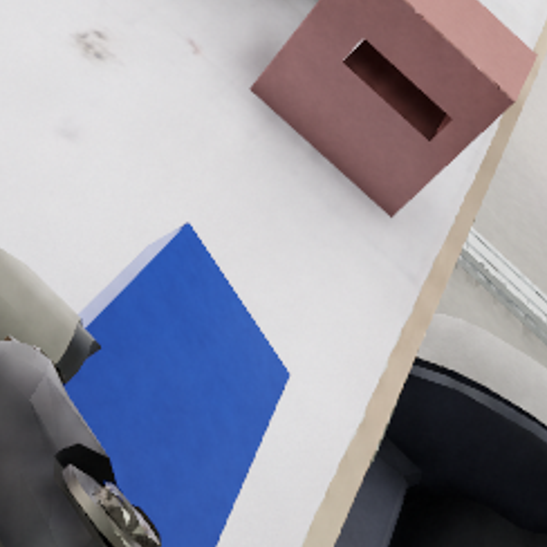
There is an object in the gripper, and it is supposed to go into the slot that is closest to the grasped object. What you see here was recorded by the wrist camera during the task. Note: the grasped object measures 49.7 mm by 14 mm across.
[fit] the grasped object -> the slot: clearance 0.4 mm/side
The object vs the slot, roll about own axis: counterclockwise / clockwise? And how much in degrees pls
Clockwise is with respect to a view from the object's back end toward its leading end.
clockwise, 17°
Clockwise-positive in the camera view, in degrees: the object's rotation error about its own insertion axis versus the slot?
17°
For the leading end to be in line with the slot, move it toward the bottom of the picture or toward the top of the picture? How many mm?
0 mm
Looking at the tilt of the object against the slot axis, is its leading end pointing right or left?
left
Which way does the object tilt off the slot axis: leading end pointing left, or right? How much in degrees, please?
left, 9°
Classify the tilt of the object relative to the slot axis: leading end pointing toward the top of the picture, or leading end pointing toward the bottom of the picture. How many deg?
down, 10°
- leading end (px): [220, 310]
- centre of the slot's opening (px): [397, 90]
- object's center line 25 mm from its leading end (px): [191, 353]
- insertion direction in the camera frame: [0.38, -0.47, 0.80]
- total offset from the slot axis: 0 mm
